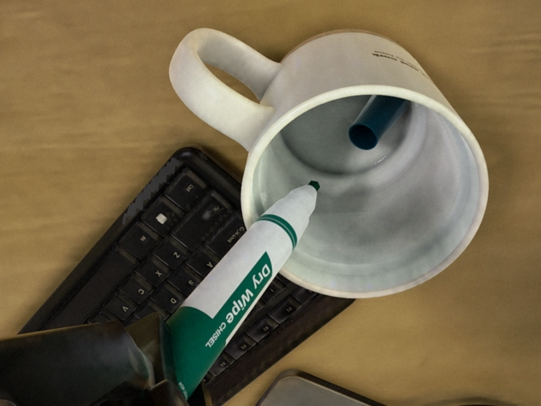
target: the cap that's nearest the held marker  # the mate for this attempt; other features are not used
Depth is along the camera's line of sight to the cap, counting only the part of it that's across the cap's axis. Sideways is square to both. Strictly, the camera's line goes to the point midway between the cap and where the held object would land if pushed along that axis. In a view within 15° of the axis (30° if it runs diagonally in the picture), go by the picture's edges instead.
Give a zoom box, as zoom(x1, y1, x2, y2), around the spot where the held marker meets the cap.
zoom(260, 70, 420, 230)
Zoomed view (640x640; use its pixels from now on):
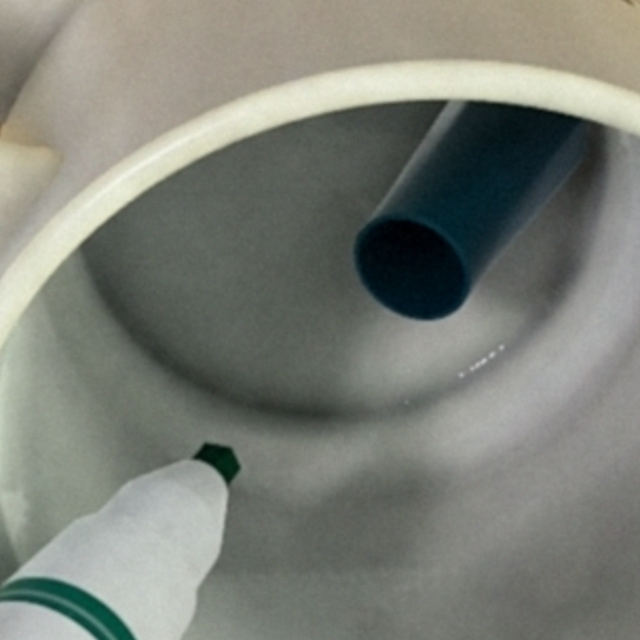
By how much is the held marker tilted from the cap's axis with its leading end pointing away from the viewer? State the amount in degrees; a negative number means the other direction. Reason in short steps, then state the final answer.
Leading end at [221, 450]
30 mm back along its center line: [94, 608]
If it were straight, that would be at [79, 631]
The difference has a component of 24.7 px toward the viewer
At about 6.01 px/mm, that's 24.7 / 6.01 = 4.1 mm
Its rear end leans asin(4.1 / 30) = 8° that way, so its leading end points away from the viewer
So: 8
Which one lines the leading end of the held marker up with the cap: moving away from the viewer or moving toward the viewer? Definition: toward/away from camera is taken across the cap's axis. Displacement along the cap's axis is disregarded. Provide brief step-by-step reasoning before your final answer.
Leading end at [221, 450], cap at [411, 268]
Gap along the axis ≈ 34.6 mm
Pushed straight in, it lands at [358, 274]
Its miss has a component of 36.6 px away from the viewer
Scale that way ≈ 6.58 px/mm
Offset = 36.6 / 6.58 = 5.6 mm
So: toward
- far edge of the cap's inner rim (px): [384, 302]
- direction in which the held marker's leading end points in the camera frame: [0.47, -0.54, 0.70]
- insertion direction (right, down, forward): [0.51, -0.61, 0.60]
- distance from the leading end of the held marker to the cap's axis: 7.1 mm
